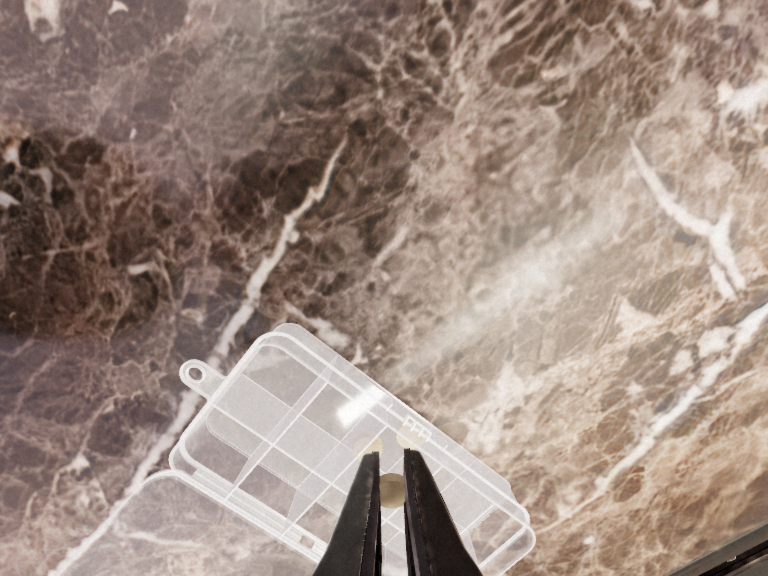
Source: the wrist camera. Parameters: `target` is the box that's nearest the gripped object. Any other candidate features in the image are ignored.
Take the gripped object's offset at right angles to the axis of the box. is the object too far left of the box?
no
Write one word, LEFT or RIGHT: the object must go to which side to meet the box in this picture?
LEFT
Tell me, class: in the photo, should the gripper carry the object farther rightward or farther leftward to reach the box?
It should carry it farther leftward.
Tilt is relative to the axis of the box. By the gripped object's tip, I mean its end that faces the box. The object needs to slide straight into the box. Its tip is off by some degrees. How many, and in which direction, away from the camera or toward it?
5 degrees, toward the camera.
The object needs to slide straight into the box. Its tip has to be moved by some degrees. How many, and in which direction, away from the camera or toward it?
5 degrees, away from the camera.
